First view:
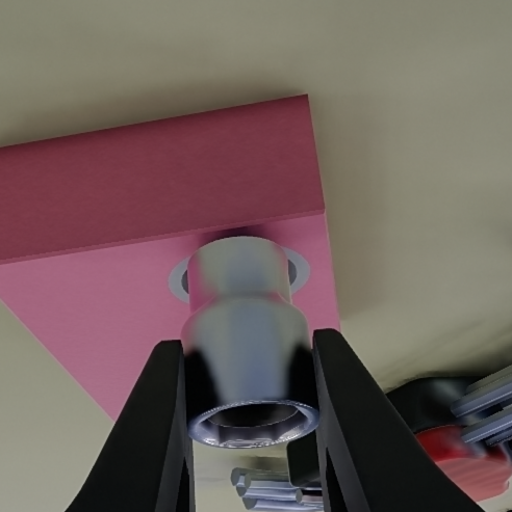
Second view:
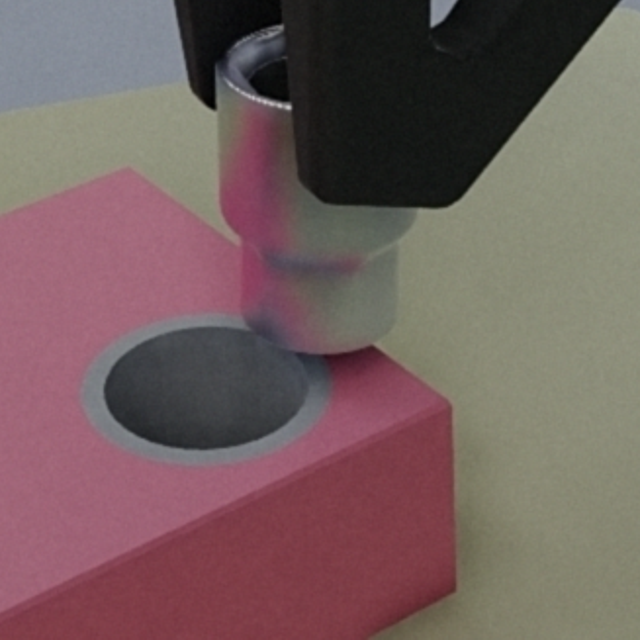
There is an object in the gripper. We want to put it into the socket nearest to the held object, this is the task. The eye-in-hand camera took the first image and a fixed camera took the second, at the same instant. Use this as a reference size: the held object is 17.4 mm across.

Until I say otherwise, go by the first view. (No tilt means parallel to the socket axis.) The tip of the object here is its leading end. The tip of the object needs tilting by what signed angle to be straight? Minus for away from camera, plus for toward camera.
+2°

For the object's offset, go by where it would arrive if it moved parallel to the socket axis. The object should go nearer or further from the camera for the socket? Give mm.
Further, 11.9 mm.

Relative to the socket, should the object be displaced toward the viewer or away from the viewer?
Away from the viewer

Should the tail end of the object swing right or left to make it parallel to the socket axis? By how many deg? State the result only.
0°
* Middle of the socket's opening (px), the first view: [239, 278]
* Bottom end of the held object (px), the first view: [237, 262]
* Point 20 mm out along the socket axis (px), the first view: [251, 399]
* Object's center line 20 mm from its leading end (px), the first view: [250, 392]
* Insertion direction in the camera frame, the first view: [-0.08, -0.90, 0.44]
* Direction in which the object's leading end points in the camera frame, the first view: [-0.08, -0.88, 0.47]
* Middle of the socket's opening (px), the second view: [205, 385]
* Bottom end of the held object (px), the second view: [319, 309]
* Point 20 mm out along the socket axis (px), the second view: [190, 189]
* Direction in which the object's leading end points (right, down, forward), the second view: [0.05, 0.93, 0.37]
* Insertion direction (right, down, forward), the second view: [0.09, 0.92, 0.38]
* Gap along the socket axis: 3.6 mm
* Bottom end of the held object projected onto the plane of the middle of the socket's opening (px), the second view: [321, 343]
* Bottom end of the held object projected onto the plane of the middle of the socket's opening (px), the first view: [234, 240]

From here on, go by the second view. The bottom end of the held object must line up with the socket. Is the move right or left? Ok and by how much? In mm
Left, 10.5 mm

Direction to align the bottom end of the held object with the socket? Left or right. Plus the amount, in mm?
Left, 10.5 mm
